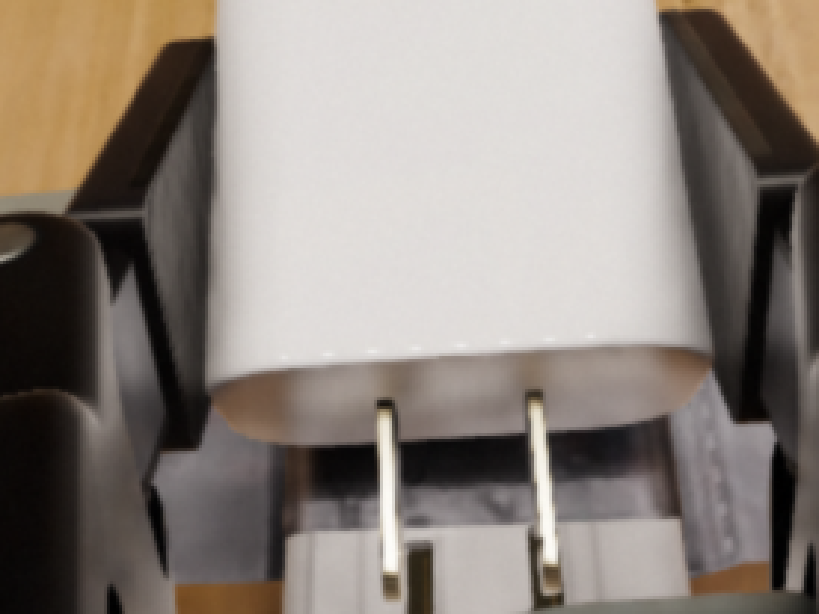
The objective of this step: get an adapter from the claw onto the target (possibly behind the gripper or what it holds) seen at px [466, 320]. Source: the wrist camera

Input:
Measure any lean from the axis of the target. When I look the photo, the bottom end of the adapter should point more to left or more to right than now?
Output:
right

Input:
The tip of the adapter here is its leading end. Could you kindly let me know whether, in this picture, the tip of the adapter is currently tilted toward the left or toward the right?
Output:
The tip is tilted toward the left.

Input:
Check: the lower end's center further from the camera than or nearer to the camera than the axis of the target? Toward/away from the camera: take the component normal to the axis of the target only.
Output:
further

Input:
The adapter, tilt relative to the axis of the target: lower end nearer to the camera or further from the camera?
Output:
further

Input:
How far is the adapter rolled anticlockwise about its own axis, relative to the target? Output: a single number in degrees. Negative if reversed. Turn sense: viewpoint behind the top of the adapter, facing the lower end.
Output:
1.4
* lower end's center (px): (450, 242)
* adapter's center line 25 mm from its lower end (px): (440, 130)
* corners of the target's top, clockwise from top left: (307, 165), (617, 136), (670, 518), (284, 539)
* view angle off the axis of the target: 28.6°
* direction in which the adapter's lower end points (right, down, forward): [0.05, 0.42, 0.91]
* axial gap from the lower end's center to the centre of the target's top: 11.8 mm
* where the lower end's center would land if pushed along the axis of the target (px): (463, 297)
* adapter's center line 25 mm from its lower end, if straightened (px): (416, 92)
